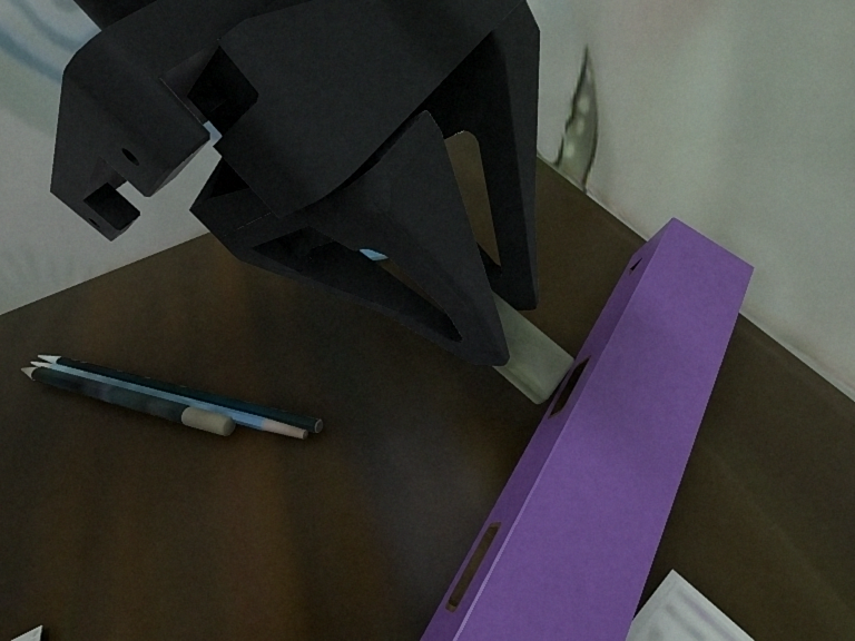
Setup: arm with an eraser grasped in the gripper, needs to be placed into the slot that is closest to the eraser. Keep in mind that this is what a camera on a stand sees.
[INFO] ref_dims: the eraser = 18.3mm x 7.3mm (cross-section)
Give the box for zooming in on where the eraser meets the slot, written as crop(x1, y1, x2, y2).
crop(480, 310, 620, 450)
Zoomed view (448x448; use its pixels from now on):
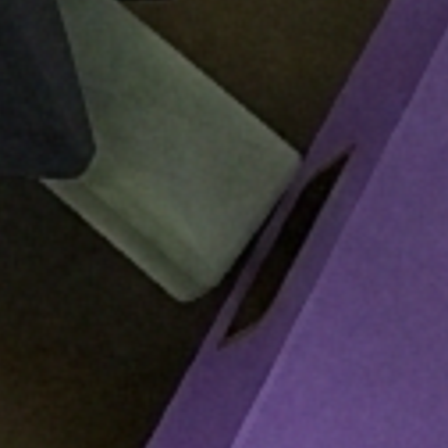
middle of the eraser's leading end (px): (248, 234)
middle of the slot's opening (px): (286, 245)
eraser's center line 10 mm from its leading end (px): (168, 165)
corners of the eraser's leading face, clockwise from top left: (276, 182), (312, 157), (216, 291), (183, 311)
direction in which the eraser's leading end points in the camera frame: [0.75, 0.65, -0.15]
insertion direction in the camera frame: [0.81, 0.58, -0.11]
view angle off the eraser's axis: 80.9°
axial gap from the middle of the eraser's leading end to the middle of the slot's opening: 3.1 mm
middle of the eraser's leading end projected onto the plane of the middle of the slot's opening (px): (275, 253)

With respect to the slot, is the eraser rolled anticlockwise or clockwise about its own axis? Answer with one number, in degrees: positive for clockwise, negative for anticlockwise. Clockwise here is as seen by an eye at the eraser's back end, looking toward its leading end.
-0.5

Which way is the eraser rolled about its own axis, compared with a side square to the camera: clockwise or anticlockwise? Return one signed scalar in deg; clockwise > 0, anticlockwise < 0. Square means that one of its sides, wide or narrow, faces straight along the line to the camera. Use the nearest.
-31.8

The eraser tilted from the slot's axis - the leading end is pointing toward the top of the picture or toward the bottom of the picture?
down

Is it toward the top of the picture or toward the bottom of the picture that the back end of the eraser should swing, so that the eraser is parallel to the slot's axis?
down

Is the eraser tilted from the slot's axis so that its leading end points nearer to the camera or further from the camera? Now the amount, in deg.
nearer, 2.2°
